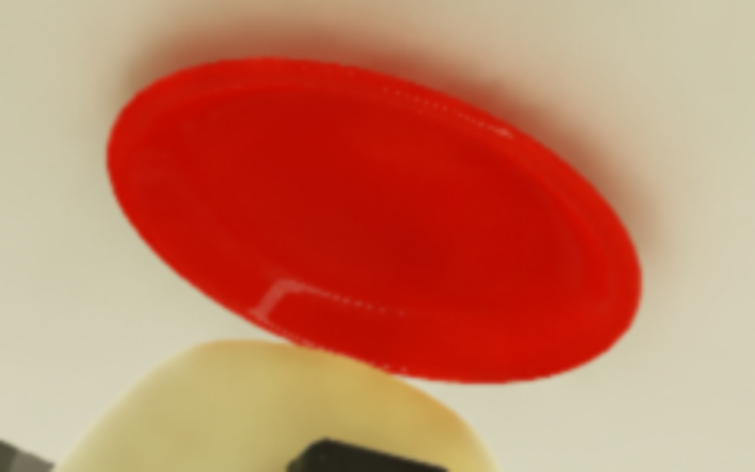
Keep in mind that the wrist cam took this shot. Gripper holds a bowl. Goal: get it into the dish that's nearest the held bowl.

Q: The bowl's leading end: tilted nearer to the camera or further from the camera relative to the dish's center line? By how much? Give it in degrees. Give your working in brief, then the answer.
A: If it were straight, the bowl would be seen about 69° from end-on
It's seen about 74° from end-on
Its back end leans 74 - 69 = 5° further from the camera, so its leading end points nearer to the camera
Final answer: 5 degrees nearer
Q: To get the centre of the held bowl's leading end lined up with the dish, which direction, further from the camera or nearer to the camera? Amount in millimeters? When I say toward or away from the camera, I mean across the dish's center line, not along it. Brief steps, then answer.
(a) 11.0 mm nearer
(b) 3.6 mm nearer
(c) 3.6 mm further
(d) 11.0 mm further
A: Leading end at (343,381), dish at (355,253)
Gap along the axis ≈ 22.8 mm
Pushed straight in, it lands at (379,271)
Its miss has a component of 9.4 px further from the camera
Scale that way ≈ 2.59 px/mm
Offset = 9.4 / 2.59 = 3.6 mm
Final answer: b
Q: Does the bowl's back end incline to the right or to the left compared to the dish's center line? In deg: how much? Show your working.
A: Leading end at (343,381)
10 mm back along its center line: (325,434)
If it were straight, that would be at (326,433)
The difference has a component of 0.5 px to the left
At about 5.82 px/mm, that's 0.5 / 5.82 = 0.1 mm
Its back end leans asin(0.1 / 10) = 1° that way, so its leading end points to the right
Final answer: 1 degree left
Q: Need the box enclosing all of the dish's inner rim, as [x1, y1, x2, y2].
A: [127, 86, 607, 365]
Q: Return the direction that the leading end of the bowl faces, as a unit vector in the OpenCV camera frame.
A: [0.32, -0.90, 0.28]
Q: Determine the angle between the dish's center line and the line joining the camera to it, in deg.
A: 62
